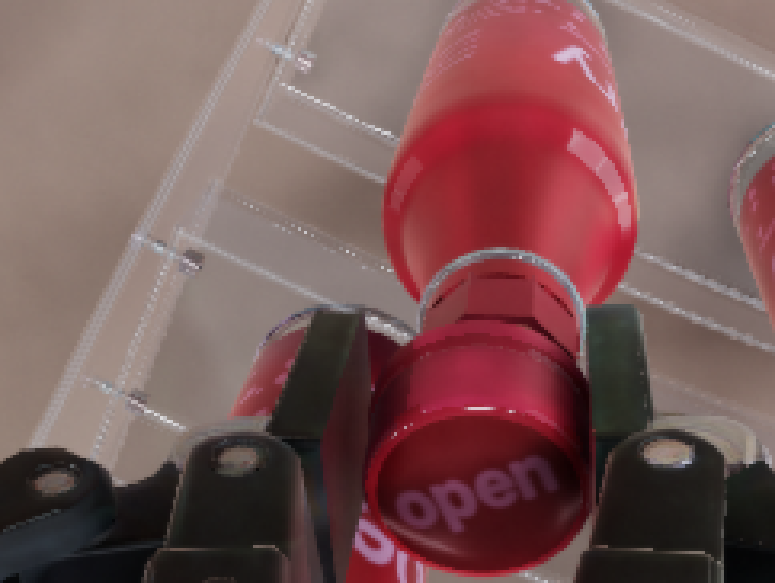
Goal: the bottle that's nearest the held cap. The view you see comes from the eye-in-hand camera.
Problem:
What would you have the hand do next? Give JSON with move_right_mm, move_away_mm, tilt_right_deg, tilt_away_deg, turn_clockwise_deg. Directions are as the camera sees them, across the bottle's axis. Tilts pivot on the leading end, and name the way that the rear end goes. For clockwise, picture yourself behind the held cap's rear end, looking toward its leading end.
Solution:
{"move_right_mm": 1.6, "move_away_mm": 2.8, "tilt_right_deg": -1, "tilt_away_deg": -4, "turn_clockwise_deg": 0}
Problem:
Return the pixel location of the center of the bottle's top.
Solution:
[496, 385]
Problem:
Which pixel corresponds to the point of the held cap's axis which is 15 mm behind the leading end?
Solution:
[478, 485]
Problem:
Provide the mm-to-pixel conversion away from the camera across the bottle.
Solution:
6.1
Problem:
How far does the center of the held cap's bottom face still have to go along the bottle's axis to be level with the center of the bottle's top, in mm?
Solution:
13.4 mm
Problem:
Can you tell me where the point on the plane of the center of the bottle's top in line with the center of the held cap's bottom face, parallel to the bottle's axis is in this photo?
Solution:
[487, 366]
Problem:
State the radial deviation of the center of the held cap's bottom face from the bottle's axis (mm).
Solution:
3.2 mm
